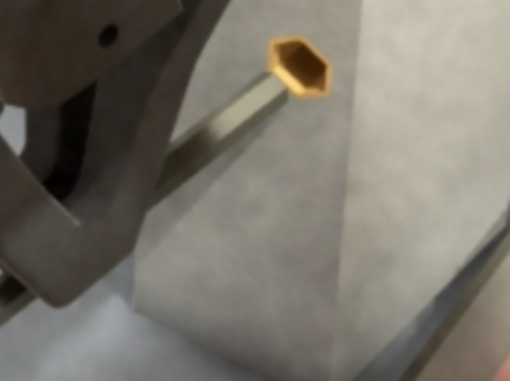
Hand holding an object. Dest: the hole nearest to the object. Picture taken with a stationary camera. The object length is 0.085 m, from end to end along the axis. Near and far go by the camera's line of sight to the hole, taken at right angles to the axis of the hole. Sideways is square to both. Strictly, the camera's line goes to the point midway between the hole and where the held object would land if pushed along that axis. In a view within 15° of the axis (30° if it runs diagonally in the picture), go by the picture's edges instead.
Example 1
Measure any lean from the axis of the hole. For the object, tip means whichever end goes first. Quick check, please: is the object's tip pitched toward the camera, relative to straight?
Yes

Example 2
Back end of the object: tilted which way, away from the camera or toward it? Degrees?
Away from the camera, 17°

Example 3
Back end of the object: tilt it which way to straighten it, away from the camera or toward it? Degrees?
Toward the camera, 17°

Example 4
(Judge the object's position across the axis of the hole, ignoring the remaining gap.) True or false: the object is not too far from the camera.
False

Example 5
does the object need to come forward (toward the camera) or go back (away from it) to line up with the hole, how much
forward, 5 mm

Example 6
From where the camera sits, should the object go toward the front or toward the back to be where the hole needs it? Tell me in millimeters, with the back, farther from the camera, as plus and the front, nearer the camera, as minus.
-5 mm
